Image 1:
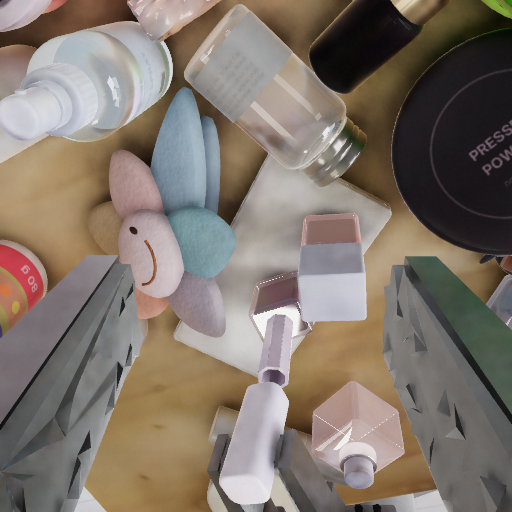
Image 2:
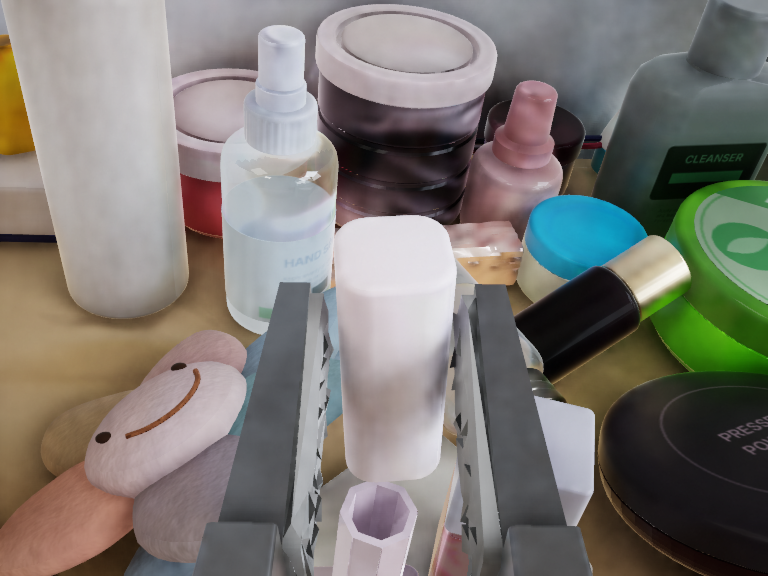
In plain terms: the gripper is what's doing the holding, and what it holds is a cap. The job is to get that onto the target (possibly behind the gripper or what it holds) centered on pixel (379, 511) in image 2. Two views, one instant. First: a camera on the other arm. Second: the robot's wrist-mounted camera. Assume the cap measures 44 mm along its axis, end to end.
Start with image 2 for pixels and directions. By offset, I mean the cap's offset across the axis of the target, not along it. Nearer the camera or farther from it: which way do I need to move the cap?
Nearer the camera.
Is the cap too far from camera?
Yes
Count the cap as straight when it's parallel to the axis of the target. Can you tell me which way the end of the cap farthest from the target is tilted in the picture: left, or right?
Left
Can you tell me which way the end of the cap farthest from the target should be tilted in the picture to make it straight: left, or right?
Right
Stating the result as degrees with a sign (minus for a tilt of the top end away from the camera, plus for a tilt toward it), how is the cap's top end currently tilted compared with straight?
+2°
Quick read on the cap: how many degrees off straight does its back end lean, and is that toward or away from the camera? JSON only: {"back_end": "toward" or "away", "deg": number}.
{"back_end": "toward", "deg": 2}
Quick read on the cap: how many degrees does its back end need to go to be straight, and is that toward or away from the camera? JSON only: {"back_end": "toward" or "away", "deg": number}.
{"back_end": "away", "deg": 2}
